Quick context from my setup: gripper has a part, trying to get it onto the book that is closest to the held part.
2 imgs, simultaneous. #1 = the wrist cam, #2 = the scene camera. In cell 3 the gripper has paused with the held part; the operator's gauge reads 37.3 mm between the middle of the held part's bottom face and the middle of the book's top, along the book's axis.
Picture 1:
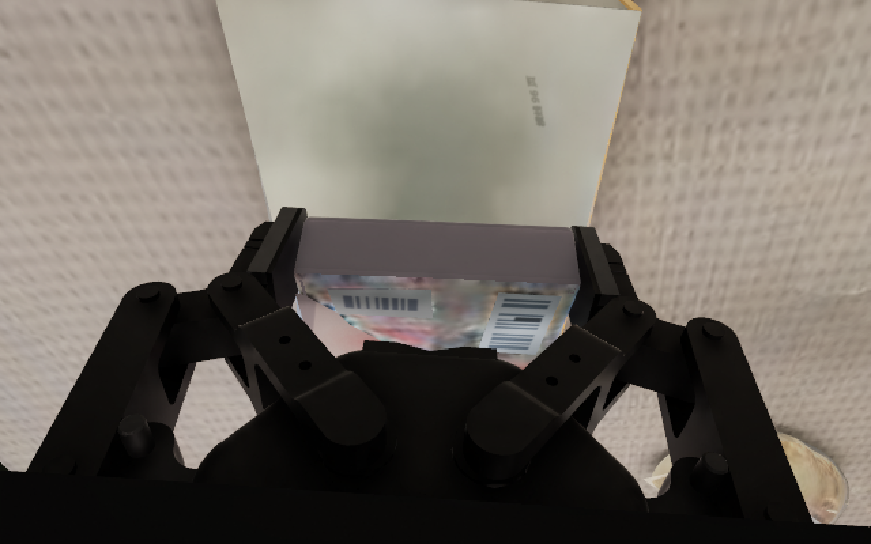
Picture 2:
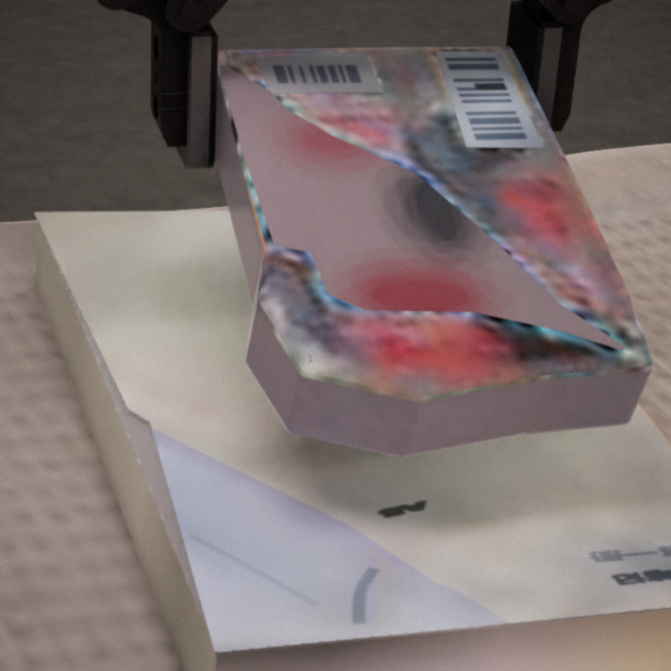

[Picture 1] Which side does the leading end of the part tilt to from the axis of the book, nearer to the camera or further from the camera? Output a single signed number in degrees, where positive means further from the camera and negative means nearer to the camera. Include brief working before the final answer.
Leading end at (425, 315)
10 mm back along its center line: (424, 337)
If it were straight, that would be at (424, 333)
The difference has a component of 5.1 px further from the camera
At about 1.79 px/mm, that's 5.1 / 1.79 = 2.8 mm
Its tail end leans asin(2.8 / 10) = 16° that way, so its leading end points nearer to the camera
So: -16
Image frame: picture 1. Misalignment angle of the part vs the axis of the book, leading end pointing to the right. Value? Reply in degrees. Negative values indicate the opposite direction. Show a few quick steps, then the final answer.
Leading end at (425, 315)
10 mm back along its center line: (424, 337)
If it were straight, that would be at (424, 333)
The difference has a component of 0.4 px to the left
At about 2.56 px/mm, that's 0.4 / 2.56 = 0.2 mm
Its tail end leans asin(0.2 / 10) = 1° that way, so its leading end points to the right
So: +1
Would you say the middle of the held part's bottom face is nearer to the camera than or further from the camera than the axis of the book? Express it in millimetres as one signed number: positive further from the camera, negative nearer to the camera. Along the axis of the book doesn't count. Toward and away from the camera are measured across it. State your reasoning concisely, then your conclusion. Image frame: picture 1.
Picture 1: leading end at (425, 315), book at (427, 242)
Picture 2: leading end at (396, 271), book at (368, 379)
Let g be the gap along the axis, d the offset away from picture 1's camera, and s the offset to the right in picture 1
s ≈ 0.0 mm
In picture 1 it looks 29.3 mm out along the axis: 0.59 g + 0.81 d = 29.3
In picture 2 it looks 28.0 mm out along the axis: 0.86 g - 0.47 d + 0.18 s = 28.0
Solving: g = 37.4 mm, d = 8.9 mm
So: +8.9
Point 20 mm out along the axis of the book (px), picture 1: (426, 270)
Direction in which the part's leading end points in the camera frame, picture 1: [0.03, -0.83, 0.56]
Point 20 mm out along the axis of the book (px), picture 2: (377, 314)
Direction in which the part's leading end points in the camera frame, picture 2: [-0.17, 0.69, 0.71]
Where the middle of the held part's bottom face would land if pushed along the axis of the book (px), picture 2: (378, 397)
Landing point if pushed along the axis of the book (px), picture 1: (426, 258)
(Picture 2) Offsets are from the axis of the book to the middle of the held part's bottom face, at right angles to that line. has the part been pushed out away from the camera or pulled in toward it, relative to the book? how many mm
pulled in toward the camera, 8.5 mm
